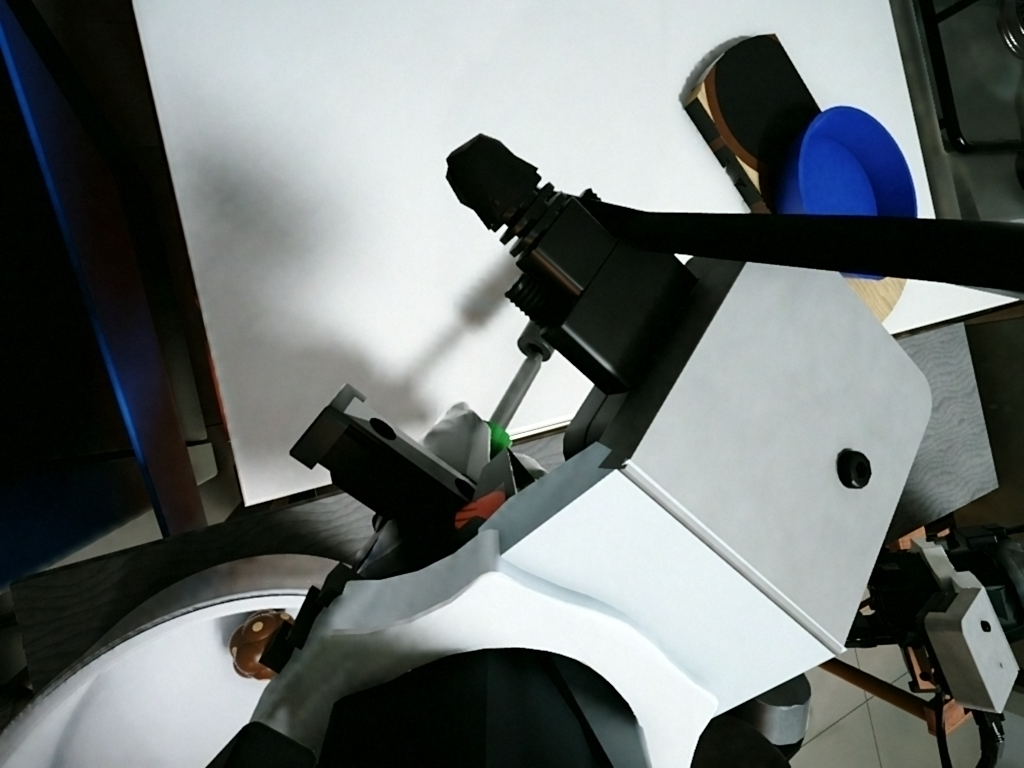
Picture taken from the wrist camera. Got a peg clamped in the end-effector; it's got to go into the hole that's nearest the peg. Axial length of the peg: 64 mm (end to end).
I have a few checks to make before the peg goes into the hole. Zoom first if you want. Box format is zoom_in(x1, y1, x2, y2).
zoom_in(480, 330, 580, 430)
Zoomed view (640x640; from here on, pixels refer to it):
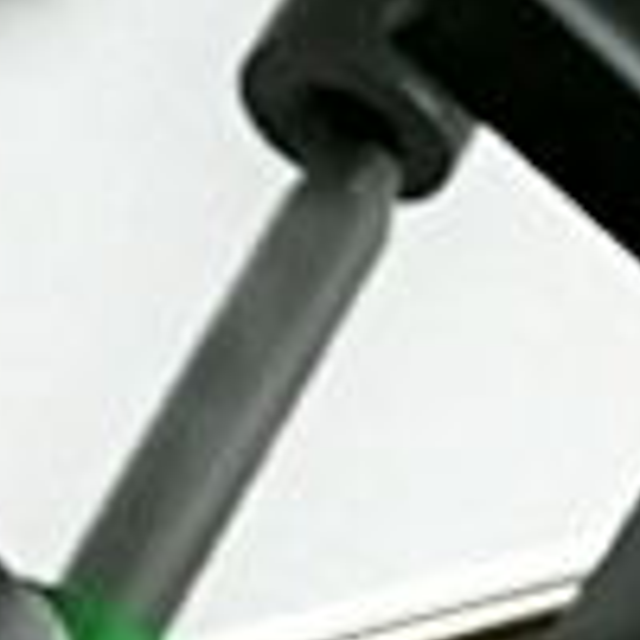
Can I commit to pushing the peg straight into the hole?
No. Move the peg 0.25 cm left and 0.18 cm away from the camera. Then guide it straight in.
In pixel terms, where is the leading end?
[371, 155]
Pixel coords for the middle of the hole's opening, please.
[342, 127]
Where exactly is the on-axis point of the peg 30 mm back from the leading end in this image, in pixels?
[153, 533]
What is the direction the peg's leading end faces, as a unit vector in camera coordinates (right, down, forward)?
[0.45, -0.77, 0.45]
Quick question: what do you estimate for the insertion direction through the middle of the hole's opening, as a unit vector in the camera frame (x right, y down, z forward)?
[0.44, -0.77, 0.46]
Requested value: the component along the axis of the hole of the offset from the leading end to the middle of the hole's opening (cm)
0.18 cm
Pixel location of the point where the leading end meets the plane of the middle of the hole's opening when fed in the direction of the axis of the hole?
[383, 133]
